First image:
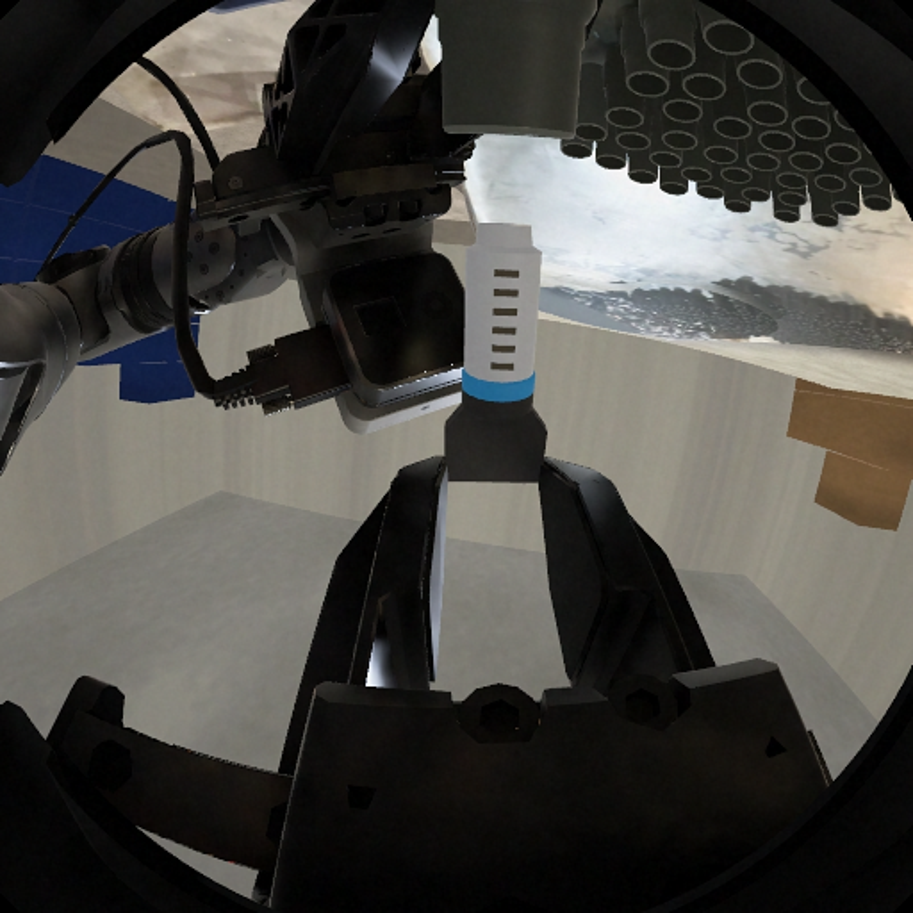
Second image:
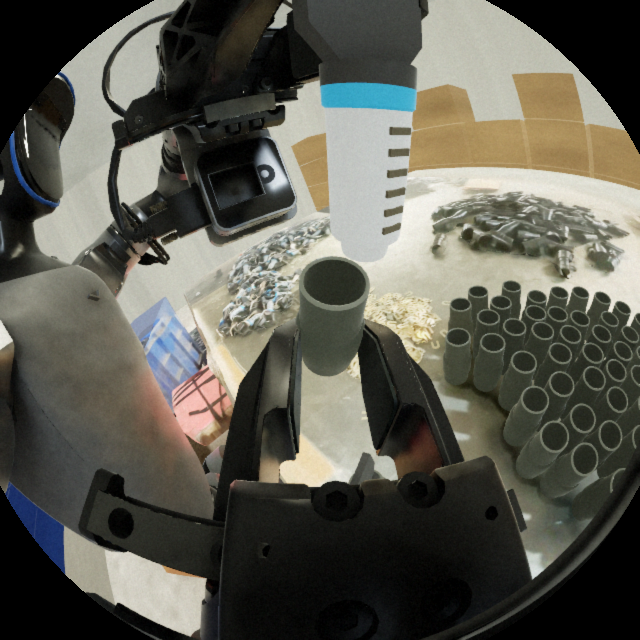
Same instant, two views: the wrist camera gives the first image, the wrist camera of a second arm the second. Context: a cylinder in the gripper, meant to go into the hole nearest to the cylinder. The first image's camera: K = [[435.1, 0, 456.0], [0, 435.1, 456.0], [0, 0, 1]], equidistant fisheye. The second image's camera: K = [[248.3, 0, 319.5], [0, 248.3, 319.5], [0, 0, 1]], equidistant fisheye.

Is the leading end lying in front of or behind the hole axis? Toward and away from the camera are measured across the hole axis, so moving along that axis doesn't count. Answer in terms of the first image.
Behind

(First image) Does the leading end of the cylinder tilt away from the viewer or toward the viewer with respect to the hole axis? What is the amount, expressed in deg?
9° away

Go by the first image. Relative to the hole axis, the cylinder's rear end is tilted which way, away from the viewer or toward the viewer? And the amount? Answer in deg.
9° toward
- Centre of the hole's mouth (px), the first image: [509, 133]
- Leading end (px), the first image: [504, 224]
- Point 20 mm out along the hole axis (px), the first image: [505, 246]
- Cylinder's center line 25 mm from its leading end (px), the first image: [500, 346]
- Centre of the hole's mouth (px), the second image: [335, 279]
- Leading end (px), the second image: [364, 249]
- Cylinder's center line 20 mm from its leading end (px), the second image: [368, 160]
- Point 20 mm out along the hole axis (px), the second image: [341, 221]
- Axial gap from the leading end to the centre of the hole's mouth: 17.6 mm
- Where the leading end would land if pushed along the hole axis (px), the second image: [353, 297]
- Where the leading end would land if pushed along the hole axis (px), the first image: [507, 134]

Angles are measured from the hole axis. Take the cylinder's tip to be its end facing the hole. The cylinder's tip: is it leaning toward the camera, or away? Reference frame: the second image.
toward

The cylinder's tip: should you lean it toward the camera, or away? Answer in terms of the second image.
away
